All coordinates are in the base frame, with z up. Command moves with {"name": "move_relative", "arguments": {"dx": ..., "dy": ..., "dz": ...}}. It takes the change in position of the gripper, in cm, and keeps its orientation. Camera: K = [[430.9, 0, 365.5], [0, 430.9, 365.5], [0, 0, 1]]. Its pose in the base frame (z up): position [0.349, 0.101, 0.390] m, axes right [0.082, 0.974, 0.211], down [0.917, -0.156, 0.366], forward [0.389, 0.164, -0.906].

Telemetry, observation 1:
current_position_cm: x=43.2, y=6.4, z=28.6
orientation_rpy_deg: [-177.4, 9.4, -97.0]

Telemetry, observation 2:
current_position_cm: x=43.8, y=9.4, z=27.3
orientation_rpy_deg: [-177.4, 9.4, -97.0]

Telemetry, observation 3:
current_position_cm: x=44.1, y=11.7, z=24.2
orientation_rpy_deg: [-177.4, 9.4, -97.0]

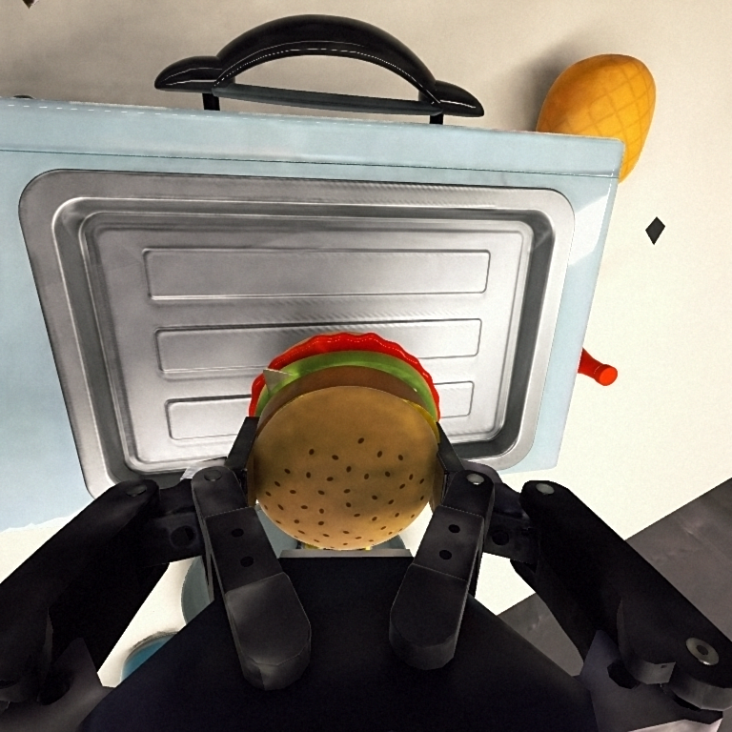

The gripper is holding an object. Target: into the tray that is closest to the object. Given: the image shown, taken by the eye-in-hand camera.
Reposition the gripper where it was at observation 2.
{"name": "move_relative", "arguments": {"dx": -0.3, "dy": -2.3, "dz": 3.1}}
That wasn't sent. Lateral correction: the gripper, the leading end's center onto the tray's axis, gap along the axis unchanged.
{"name": "move_relative", "arguments": {"dx": -1.4, "dy": 0.1, "dz": 0.0}}
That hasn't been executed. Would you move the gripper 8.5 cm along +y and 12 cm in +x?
{"name": "move_relative", "arguments": {"dx": 12.0, "dy": 8.5, "dz": 0.0}}
